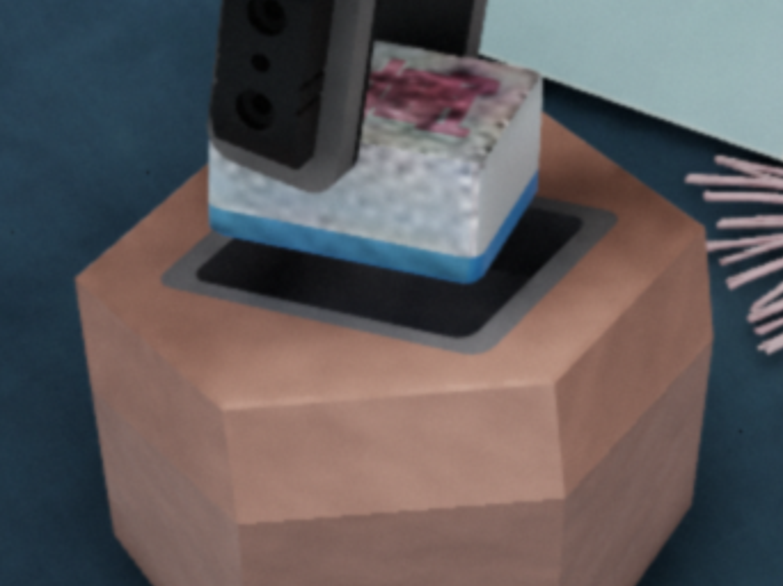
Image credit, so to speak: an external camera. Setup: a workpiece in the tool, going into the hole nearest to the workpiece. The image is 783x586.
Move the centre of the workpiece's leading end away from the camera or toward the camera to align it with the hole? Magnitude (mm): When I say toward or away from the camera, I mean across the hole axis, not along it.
Toward, 4.3 mm

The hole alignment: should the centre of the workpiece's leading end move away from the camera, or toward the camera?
Toward

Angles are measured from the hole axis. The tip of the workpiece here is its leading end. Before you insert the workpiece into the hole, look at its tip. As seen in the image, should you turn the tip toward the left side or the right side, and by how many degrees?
The right side, 7 degrees

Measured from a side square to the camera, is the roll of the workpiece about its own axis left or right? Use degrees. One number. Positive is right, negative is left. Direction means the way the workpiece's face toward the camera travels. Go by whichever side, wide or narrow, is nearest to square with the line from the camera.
-18

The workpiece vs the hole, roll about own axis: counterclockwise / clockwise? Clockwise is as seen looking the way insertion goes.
Counterclockwise

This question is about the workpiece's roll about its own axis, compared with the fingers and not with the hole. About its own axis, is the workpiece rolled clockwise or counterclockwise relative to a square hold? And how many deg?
Counterclockwise, 10°

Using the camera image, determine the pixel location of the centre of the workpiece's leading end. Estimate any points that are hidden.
(374, 213)

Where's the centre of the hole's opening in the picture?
(389, 249)

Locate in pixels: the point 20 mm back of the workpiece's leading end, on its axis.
(377, 97)

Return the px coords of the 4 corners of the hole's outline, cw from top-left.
(186, 279), (315, 164), (590, 219), (468, 341)

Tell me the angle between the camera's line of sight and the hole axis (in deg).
60°

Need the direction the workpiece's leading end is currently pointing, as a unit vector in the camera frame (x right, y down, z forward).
[-0.04, 0.87, 0.50]

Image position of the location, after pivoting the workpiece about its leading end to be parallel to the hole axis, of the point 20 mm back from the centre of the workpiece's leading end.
(361, 97)

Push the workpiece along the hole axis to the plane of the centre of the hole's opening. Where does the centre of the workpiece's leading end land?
(376, 236)

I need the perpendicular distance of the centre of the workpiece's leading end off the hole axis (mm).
4.6 mm
